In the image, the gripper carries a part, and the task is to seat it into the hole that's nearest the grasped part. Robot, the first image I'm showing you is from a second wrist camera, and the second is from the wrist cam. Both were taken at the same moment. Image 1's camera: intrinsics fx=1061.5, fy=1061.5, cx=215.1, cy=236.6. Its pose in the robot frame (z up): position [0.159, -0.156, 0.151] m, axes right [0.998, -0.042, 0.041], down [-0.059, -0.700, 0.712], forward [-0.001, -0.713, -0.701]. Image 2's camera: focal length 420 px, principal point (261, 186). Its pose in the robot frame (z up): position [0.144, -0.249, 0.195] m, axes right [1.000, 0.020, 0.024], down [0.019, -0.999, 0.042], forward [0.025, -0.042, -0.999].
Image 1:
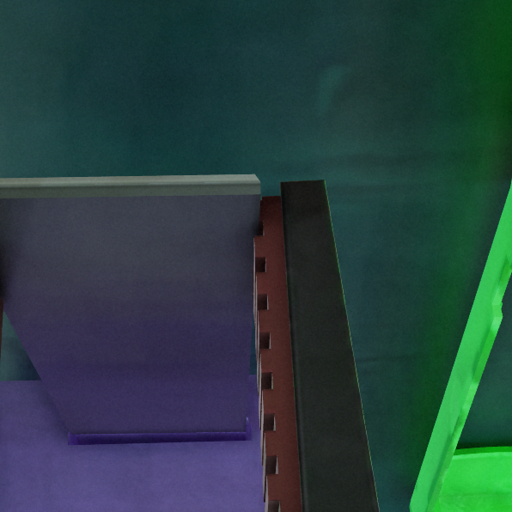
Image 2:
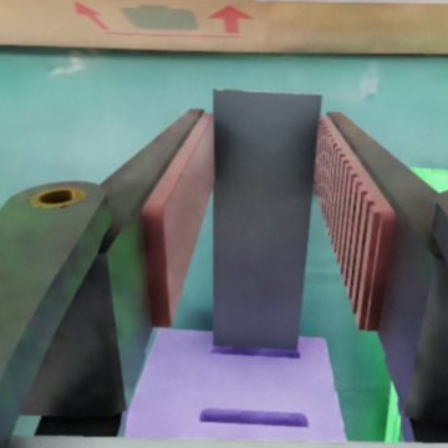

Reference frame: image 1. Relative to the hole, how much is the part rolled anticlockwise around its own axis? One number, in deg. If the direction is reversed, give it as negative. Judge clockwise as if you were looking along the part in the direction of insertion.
-1

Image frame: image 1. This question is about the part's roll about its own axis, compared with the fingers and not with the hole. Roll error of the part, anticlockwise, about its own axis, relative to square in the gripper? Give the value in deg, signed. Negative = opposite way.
-1

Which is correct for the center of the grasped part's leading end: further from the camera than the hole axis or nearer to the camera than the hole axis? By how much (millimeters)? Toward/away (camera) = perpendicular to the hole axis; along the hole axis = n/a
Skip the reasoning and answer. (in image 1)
0.2 mm nearer

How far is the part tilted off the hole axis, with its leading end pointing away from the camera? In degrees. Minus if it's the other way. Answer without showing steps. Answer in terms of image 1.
+4

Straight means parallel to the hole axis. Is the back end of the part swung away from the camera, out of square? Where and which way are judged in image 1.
No
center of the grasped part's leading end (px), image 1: (158, 425)
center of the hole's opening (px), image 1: (160, 429)
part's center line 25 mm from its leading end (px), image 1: (148, 384)
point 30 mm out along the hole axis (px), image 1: (153, 367)
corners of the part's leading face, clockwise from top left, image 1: (71, 418), (245, 415), (245, 431), (70, 434)
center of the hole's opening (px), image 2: (255, 351)
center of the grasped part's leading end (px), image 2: (255, 344)
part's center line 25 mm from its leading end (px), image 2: (258, 288)
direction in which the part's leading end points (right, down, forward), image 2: [-0.04, 0.92, 0.38]
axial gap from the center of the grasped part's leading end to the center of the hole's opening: 3.0 mm
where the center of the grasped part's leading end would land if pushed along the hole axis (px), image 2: (254, 351)
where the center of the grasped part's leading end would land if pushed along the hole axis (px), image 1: (158, 430)

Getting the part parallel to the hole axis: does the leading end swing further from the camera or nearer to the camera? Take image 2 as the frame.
nearer

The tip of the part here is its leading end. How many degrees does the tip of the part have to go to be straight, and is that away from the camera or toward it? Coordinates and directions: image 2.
4°, toward the camera
